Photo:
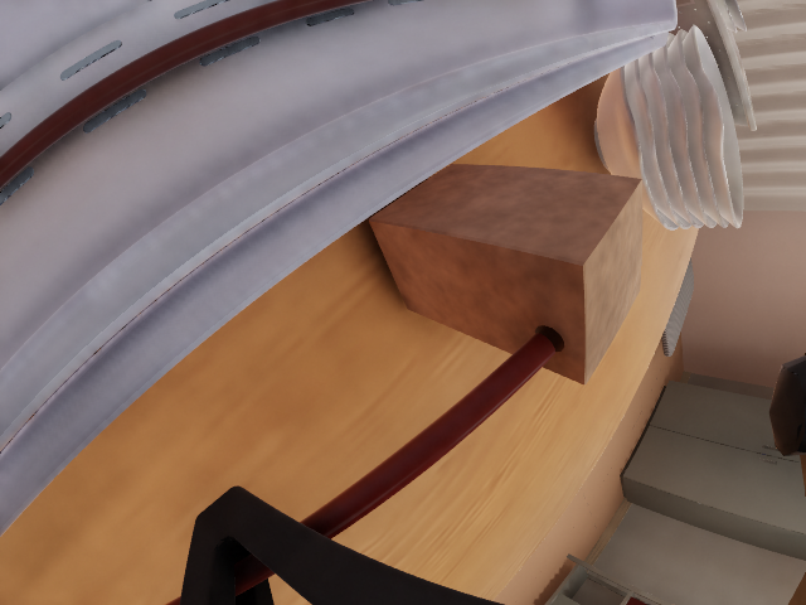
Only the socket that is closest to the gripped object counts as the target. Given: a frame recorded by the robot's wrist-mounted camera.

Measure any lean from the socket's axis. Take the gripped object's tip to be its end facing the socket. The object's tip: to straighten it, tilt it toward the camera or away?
Away, by 5°.

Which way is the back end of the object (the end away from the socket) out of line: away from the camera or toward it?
Away from the camera

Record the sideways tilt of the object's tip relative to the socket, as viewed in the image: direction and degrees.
Right, 8°

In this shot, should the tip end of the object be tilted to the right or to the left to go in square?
It should be tilted to the left.
